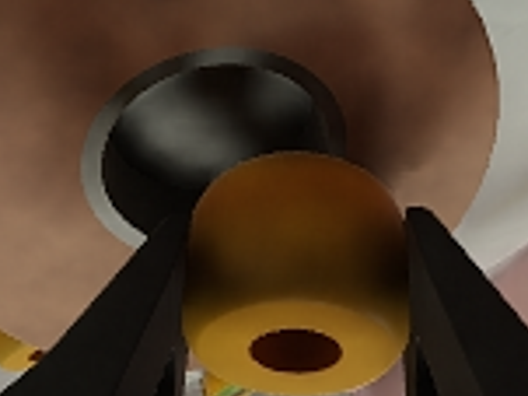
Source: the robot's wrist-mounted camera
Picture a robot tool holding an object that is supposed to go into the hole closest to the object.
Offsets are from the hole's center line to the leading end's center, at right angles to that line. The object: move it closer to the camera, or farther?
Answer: Closer
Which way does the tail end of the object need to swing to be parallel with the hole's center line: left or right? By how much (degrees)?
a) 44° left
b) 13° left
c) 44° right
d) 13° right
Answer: d
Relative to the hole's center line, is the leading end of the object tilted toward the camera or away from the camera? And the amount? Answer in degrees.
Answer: Toward, 12°
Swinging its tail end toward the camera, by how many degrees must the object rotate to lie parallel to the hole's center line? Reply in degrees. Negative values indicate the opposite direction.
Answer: 12
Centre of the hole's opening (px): (218, 160)
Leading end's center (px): (298, 204)
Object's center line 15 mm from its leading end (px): (296, 321)
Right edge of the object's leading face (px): (395, 201)
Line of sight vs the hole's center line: 42°
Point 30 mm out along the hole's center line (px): (245, 373)
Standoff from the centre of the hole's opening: 3.4 mm
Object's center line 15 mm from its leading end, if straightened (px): (322, 301)
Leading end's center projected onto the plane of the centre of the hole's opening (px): (294, 186)
